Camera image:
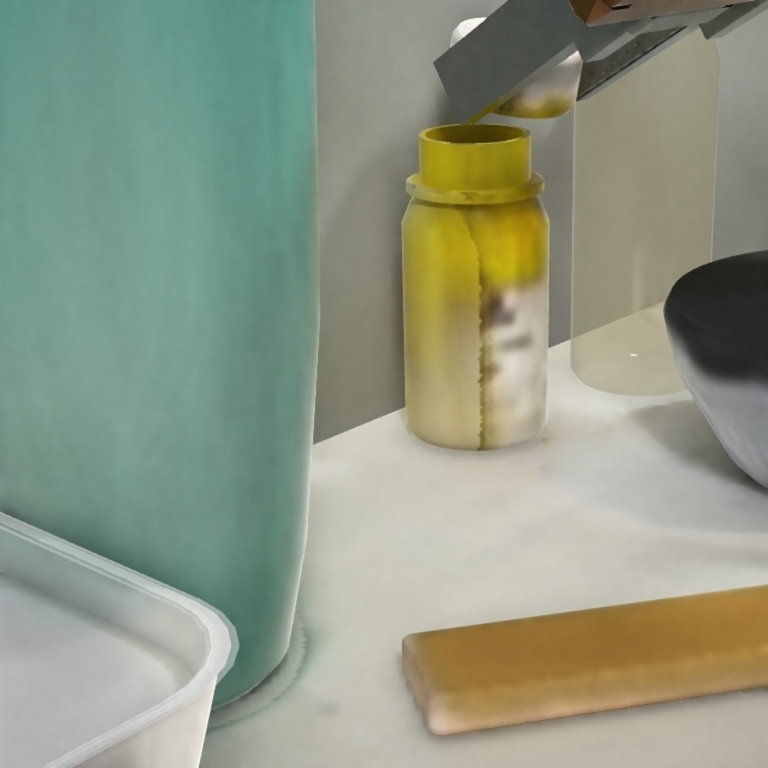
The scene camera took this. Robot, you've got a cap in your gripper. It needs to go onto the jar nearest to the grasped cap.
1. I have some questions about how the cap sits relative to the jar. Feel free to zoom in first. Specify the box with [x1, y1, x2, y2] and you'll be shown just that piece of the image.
[410, 0, 690, 280]
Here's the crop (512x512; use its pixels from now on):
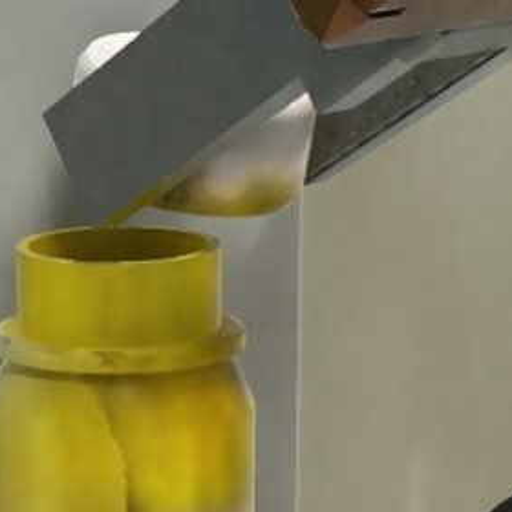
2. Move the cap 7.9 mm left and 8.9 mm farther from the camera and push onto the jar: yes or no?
No. That move goes the wrong way. Swing the cap's back end 11° left and 9° farther from the camera, pivoting on its leading end. Shift the cap 7.9 mm left and 8.9 mm closer to the camera. Then push it straight on.
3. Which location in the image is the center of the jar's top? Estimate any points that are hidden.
(118, 244)
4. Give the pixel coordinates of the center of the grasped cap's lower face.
(179, 174)
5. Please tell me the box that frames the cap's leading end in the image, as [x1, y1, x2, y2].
[59, 131, 299, 219]
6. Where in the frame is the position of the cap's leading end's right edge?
(300, 193)
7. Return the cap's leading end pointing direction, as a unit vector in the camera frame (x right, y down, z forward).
[-0.15, 0.86, 0.49]
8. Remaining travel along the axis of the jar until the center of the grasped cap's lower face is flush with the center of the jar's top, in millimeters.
7.3 mm
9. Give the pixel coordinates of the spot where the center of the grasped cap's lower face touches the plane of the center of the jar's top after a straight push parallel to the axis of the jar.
(179, 230)
